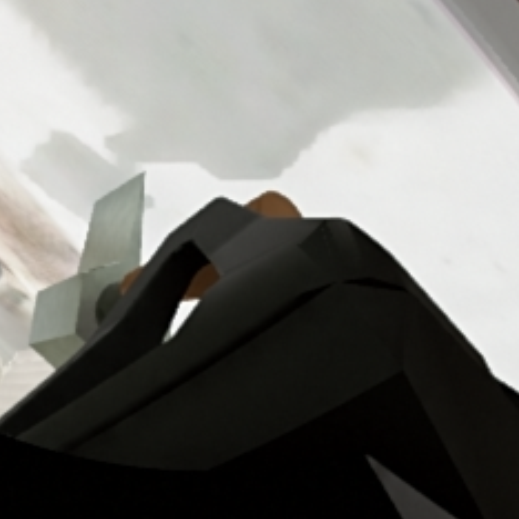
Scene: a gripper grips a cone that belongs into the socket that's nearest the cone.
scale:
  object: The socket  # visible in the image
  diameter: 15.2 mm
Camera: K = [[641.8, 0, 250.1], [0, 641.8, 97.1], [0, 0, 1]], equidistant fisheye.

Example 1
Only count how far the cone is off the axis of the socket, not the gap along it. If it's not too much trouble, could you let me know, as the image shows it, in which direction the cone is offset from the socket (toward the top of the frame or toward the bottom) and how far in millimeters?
Toward the top of the frame, 4.5 mm
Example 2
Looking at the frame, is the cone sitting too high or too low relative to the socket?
Too high
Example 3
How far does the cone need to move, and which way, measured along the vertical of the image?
4.5 mm toward the bottom
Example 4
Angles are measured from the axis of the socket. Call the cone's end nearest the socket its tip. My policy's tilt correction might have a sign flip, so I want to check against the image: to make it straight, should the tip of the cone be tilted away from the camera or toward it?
The tip should be tilted away from the camera.
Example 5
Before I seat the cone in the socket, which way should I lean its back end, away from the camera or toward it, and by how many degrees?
Toward the camera, by 15 degrees.
